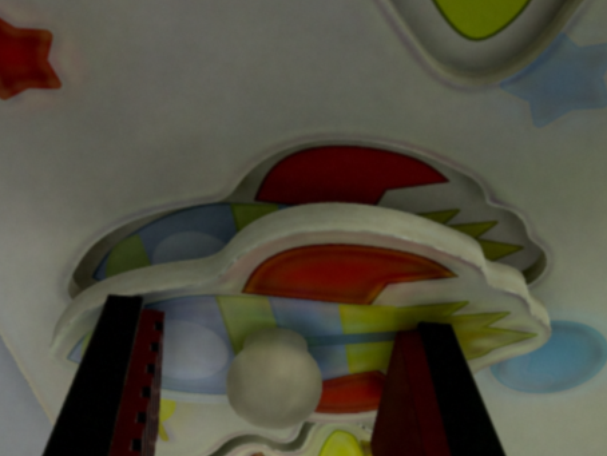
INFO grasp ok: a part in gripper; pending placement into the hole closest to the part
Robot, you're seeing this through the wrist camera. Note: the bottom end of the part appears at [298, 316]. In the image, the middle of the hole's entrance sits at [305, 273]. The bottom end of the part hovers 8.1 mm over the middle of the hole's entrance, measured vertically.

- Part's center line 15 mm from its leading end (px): [296, 409]
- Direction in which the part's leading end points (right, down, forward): [0.02, -0.75, 0.66]
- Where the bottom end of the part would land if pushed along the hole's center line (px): [298, 276]
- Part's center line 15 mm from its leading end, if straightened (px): [296, 402]
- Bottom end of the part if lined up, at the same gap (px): [304, 313]
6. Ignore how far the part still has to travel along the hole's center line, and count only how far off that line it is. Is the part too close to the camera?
No.
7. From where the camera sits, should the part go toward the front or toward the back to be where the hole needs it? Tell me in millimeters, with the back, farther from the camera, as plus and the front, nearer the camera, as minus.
-1 mm
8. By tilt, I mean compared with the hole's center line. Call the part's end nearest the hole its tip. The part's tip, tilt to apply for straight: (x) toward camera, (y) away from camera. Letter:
y
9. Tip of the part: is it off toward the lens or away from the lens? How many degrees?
Toward the lens, 6.1°
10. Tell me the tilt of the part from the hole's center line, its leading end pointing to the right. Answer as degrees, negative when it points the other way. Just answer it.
-0.2
